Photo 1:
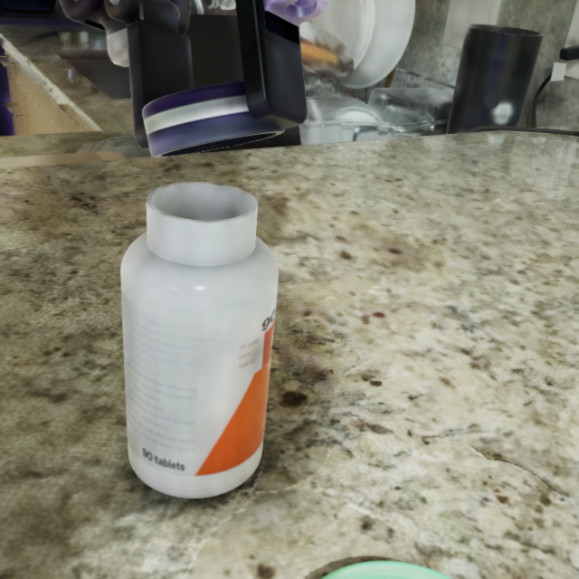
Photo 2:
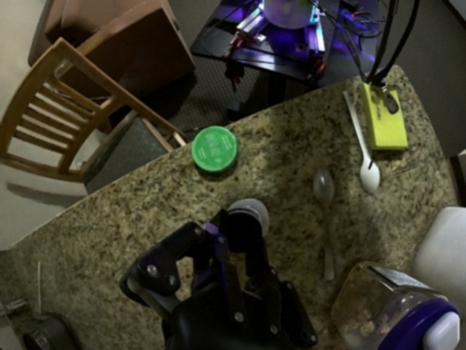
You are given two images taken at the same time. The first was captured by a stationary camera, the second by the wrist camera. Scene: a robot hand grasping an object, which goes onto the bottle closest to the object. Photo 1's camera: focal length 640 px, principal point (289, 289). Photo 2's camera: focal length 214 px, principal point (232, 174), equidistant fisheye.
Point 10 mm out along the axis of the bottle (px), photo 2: (243, 226)
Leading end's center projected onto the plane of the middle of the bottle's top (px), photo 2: (240, 224)
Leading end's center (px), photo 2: (238, 227)
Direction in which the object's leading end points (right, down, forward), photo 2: [-0.10, -0.25, 0.96]
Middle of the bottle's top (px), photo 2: (244, 224)
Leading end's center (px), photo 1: (219, 144)
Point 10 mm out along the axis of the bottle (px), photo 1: (203, 169)

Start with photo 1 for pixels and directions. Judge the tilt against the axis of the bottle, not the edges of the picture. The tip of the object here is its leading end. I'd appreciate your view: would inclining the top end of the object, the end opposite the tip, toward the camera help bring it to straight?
Yes

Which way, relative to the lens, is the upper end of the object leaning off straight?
Away from the lens
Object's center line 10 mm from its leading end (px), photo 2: (239, 232)
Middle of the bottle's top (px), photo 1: (202, 200)

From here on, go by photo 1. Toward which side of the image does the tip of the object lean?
Right

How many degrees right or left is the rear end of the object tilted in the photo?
14° left.
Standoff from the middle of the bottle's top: 17.7 mm
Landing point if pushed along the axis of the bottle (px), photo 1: (217, 201)
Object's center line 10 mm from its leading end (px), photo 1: (212, 110)

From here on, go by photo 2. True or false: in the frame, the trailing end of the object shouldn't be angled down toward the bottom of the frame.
True

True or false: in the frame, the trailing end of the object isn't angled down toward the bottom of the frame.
False
